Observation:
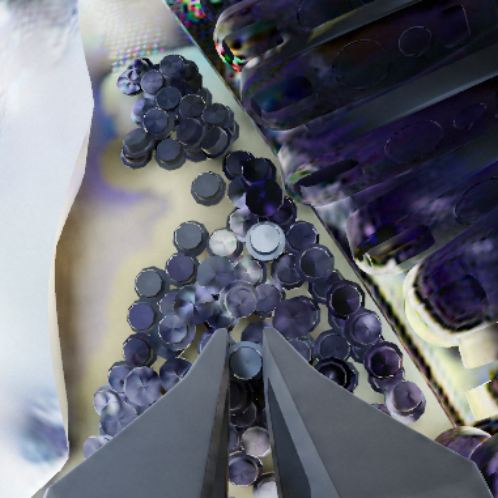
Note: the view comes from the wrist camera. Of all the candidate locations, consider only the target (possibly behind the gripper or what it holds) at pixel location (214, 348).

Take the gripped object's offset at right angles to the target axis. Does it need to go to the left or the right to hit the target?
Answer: left
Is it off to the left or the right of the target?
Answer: right
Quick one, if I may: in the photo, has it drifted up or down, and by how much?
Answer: Down, 4.0 mm
